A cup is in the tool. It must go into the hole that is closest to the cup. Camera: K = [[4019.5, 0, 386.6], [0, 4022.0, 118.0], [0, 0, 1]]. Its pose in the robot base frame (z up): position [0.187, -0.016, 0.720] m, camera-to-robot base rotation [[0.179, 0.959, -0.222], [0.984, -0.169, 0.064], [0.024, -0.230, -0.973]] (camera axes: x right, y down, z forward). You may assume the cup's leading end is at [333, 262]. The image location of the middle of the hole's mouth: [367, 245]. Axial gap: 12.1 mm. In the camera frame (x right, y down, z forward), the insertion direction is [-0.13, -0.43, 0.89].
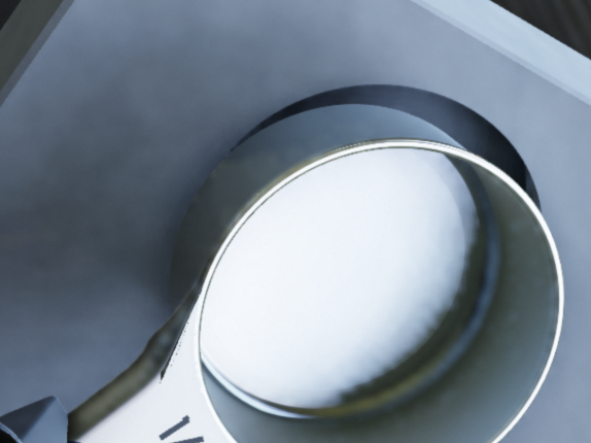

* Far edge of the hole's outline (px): [406, 393]
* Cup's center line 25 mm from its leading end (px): [379, 322]
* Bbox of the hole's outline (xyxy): [189, 84, 542, 400]
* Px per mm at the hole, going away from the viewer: 5.4
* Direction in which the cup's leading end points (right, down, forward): [-0.30, -0.33, 0.89]
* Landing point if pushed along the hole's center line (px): [324, 227]
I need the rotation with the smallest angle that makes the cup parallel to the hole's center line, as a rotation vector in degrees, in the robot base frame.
[8, 4, -7]
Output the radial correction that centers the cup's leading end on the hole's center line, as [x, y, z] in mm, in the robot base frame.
[3.5, 6.5, -2.9]
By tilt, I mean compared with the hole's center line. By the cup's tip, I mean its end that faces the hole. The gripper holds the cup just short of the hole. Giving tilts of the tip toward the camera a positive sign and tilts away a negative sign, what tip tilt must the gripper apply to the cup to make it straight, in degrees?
+3°
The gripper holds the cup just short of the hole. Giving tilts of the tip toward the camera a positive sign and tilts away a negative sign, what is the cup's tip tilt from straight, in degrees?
-3°
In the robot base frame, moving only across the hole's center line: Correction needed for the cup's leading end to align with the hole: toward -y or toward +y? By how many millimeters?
+y, 6.5 mm
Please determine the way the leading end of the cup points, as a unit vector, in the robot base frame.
[-0.57, -0.18, -0.80]
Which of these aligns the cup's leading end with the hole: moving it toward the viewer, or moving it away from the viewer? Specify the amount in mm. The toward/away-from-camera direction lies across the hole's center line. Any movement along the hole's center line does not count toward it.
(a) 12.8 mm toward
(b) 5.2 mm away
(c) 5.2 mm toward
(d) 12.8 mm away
b
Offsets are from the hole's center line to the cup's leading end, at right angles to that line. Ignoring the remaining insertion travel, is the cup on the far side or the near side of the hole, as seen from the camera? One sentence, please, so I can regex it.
It is on the near side.
